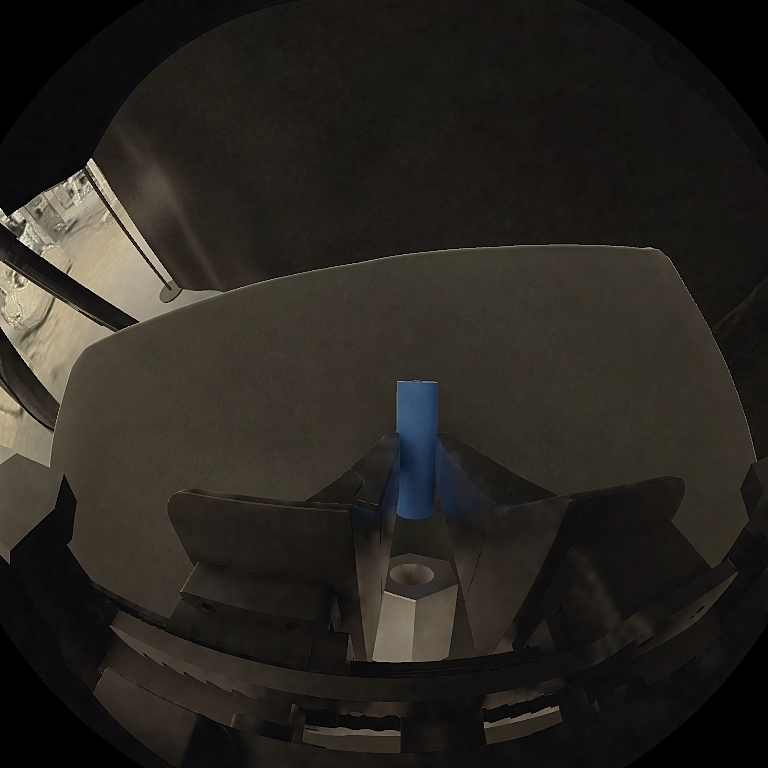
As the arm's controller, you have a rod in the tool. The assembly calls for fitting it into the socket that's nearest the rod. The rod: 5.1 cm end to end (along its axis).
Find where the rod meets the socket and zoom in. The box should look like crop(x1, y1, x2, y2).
crop(220, 370, 500, 650)
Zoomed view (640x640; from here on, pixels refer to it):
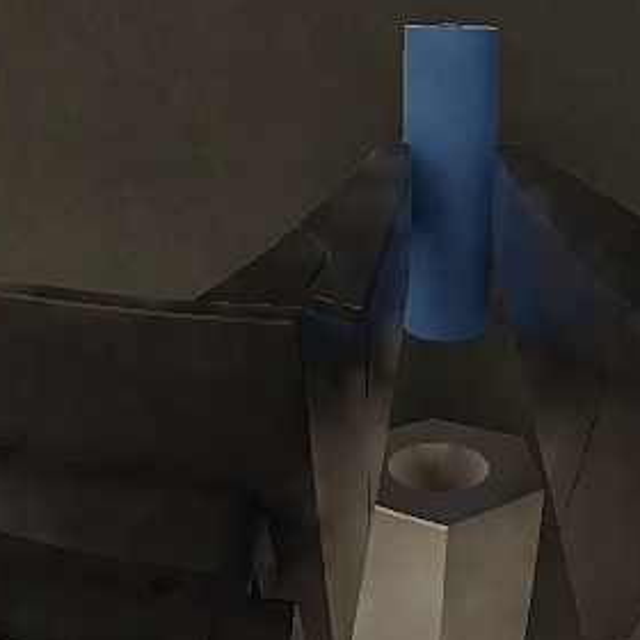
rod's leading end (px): (445, 328)
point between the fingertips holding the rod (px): (442, 175)
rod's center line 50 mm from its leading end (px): (451, 29)
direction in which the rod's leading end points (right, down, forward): [0.00, 1.00, 0.05]
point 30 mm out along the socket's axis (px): (445, 300)
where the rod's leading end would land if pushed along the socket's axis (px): (441, 439)
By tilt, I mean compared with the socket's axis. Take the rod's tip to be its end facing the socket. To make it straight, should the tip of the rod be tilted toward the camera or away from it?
The tip should be tilted 6° toward the camera.
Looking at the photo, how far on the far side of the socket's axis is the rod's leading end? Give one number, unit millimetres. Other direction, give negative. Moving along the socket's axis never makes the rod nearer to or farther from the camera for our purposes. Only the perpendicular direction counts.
9.2
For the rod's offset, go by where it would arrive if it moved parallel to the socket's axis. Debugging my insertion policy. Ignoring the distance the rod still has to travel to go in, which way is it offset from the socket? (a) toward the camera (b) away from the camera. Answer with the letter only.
b
